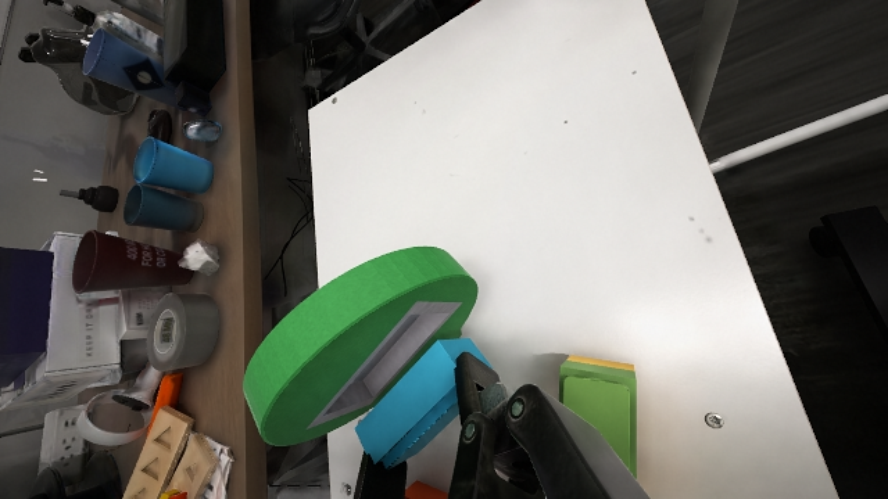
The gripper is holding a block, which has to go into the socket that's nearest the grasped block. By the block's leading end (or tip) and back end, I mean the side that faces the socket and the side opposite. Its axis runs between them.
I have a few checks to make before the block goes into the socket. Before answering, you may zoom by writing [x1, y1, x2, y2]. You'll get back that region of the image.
[230, 209, 520, 499]
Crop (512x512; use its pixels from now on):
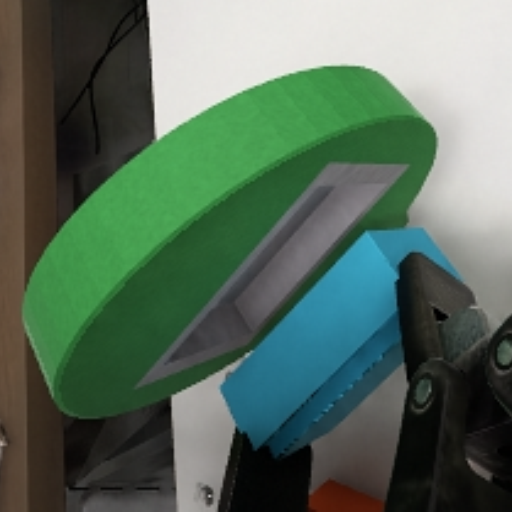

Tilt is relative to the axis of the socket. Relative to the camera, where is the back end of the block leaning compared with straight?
Toward the camera

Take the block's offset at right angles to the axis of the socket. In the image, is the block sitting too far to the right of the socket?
Yes

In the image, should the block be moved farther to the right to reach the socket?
No

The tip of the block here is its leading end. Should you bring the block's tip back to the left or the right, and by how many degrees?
The left, 3.2°

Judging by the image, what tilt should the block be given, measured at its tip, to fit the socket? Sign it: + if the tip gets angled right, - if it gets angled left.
-3.2°

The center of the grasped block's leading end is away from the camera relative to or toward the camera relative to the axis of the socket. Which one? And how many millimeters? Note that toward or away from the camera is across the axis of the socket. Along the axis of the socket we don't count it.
Hard to tell from this view: probably between 3.0 mm toward and 7.0 mm away. I'd look again from closer, or from another side.

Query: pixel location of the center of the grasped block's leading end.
[324, 304]

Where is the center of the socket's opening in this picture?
[281, 269]

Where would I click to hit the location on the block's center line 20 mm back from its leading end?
[363, 368]

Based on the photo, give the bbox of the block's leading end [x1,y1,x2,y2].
[218, 227, 423, 387]

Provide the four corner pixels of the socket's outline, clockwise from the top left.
[318, 186], [387, 183], [252, 332], [162, 365]

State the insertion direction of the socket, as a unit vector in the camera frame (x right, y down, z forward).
[-0.62, -0.65, 0.45]

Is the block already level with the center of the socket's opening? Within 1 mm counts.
no

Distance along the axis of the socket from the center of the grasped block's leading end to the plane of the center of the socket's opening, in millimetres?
14.3 mm

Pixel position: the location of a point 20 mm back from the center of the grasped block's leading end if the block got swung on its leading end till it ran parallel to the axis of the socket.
[367, 366]

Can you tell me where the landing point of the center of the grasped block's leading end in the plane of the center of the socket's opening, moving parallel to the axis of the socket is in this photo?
[296, 264]

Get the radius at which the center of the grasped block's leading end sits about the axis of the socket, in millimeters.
6.6 mm
